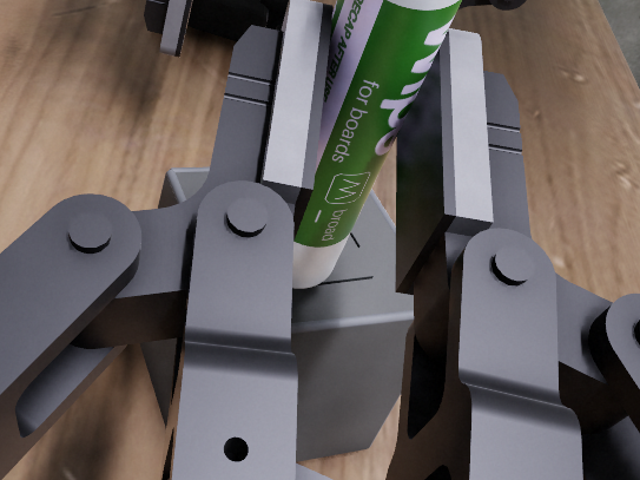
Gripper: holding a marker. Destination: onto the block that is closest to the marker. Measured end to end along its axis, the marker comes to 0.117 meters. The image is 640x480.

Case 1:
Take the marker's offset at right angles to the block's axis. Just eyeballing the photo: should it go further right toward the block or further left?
It should go further right.
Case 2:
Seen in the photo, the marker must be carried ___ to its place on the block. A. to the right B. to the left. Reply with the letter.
A
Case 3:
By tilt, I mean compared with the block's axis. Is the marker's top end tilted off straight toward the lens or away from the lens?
Toward the lens, 18 degrees.
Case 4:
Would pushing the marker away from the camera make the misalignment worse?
No
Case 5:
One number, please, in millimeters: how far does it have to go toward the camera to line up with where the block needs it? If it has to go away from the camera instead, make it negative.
-13.4 mm
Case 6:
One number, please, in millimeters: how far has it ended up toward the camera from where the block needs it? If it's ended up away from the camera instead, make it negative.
+13.4 mm
